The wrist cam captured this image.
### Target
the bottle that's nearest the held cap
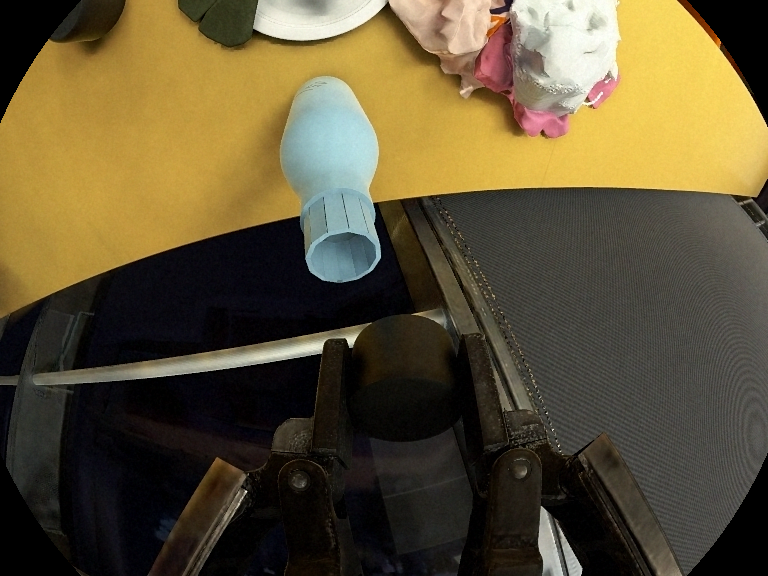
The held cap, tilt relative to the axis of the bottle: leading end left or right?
right
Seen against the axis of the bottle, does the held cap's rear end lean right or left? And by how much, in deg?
10.5° left
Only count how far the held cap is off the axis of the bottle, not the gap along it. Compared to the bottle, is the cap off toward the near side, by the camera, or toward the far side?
Toward the far side, 13 mm.
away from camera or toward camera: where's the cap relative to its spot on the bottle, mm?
away from camera, 13 mm
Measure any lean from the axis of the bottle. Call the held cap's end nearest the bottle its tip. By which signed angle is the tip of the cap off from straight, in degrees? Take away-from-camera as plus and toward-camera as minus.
+23.0°
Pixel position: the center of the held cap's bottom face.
(403, 354)
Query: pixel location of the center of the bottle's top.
(344, 258)
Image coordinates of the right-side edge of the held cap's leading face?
(453, 347)
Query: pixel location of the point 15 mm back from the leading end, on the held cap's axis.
(404, 385)
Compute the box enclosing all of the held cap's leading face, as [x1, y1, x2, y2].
[352, 314, 453, 386]
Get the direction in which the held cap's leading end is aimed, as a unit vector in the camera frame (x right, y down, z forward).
[0.02, -0.51, 0.86]
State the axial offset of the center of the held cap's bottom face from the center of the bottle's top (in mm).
42
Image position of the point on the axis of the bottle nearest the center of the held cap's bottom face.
(361, 349)
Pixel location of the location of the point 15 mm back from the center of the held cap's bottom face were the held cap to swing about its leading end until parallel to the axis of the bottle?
(414, 392)
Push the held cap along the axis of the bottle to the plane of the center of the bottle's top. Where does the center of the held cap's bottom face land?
(379, 270)
